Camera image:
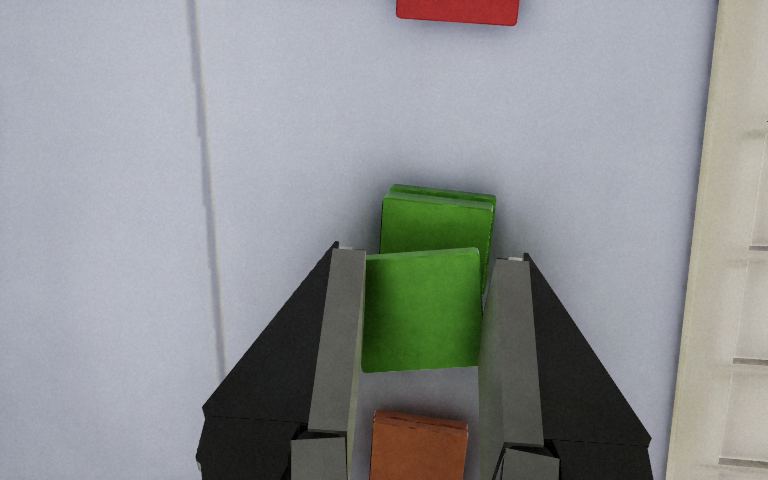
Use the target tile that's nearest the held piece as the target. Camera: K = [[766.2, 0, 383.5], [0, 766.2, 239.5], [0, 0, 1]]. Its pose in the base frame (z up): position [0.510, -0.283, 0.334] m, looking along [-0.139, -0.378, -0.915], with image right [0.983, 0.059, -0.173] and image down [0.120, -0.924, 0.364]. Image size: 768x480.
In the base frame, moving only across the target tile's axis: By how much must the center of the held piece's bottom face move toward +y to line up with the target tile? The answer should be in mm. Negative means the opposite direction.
0
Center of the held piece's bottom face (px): (418, 308)
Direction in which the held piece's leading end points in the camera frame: [0.04, -0.38, 0.92]
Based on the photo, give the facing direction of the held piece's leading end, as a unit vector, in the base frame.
[-0.13, 0.01, -0.99]
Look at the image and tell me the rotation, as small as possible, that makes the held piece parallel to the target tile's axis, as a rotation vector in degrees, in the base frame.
[0, -8, 0]
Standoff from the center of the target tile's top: 28 mm
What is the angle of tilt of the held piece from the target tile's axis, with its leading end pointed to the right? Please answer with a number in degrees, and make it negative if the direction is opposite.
-8
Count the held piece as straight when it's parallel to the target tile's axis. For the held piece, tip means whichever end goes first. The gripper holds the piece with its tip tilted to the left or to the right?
The tip is tilted to the left.
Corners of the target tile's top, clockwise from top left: (381, 196), (493, 209), (481, 310), (375, 296)
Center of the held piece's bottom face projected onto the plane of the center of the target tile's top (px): (434, 255)
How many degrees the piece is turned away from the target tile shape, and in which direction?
9° counterclockwise
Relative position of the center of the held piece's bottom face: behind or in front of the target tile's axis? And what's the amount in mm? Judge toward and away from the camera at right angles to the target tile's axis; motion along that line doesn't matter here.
0 mm
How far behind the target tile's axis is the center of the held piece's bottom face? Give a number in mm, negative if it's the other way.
0
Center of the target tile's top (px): (432, 254)
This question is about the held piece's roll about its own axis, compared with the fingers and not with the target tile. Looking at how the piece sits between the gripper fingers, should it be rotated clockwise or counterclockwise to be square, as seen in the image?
Clockwise
